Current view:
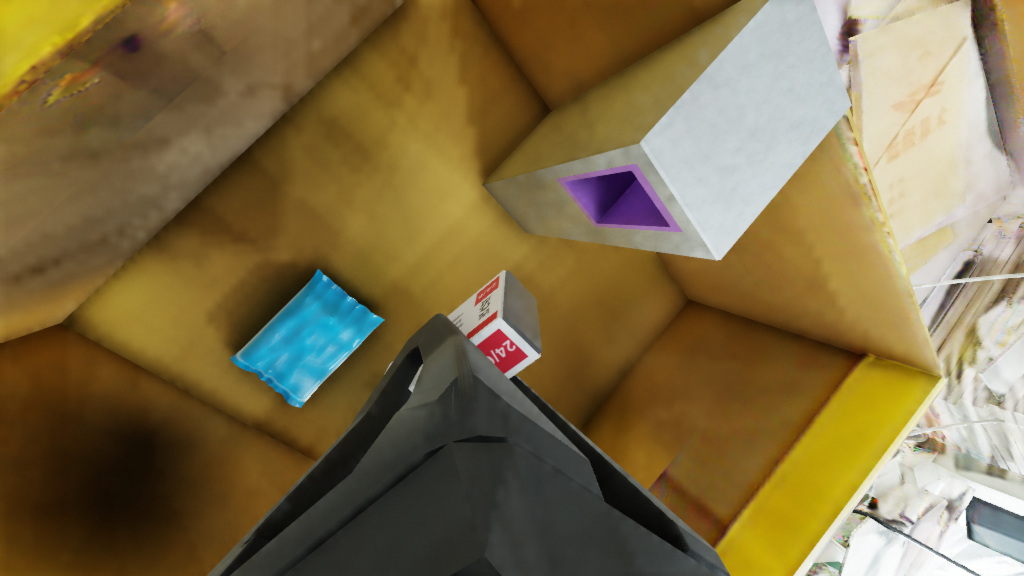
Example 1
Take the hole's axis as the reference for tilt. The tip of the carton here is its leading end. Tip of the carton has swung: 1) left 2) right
2
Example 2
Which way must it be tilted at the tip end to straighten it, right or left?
left
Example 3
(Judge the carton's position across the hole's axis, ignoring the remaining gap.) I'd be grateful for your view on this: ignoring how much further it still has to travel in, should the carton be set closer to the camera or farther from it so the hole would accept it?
closer
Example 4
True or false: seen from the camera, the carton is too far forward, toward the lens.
False
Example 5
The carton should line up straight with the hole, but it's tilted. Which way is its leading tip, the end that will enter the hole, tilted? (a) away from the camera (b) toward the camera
b
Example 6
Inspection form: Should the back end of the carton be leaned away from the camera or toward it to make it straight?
The back end should be leaned 22° toward the camera.
